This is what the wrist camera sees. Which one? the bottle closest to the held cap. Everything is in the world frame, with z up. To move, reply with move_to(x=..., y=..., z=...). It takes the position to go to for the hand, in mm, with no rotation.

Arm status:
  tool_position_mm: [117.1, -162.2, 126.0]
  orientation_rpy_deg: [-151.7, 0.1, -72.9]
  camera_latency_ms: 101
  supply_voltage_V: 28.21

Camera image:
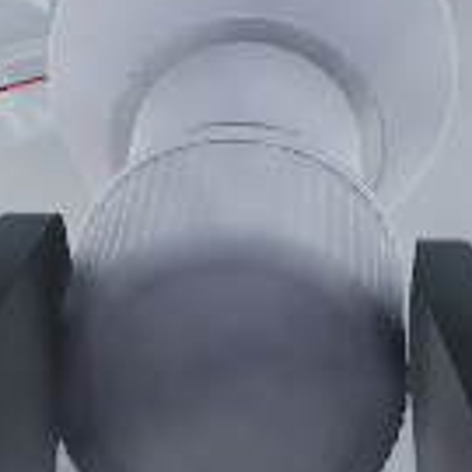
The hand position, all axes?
[117.1, -162.2, 126.0]
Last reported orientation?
[-151.7, 0.1, -72.9]
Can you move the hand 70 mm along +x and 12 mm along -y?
move_to(x=187.1, y=-174.2, z=126.0)
